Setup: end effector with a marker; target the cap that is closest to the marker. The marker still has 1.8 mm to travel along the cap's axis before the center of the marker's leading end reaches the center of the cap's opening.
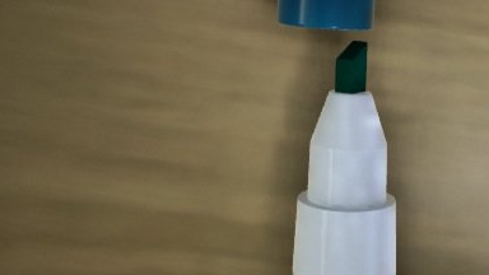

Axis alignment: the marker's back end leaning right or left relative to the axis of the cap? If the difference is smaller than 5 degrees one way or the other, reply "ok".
ok

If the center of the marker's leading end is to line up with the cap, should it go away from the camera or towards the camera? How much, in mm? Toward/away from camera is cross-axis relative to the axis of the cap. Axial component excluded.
Hard to tell from this view: probably between 6 mm towards and 8 mm away. I'd look again from closer, or from another side.

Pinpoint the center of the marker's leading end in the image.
(355,41)

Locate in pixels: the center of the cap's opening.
(325,26)

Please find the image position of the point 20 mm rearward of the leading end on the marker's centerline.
(350,169)

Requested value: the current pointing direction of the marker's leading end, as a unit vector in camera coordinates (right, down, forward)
[0.04, -0.96, -0.28]

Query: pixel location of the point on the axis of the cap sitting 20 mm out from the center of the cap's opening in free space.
(318,153)

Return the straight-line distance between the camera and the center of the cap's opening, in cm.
11.9 cm

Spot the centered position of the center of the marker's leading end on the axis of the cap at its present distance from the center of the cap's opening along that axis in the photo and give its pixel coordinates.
(324,38)

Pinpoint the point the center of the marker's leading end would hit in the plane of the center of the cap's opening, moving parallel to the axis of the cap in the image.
(356,29)
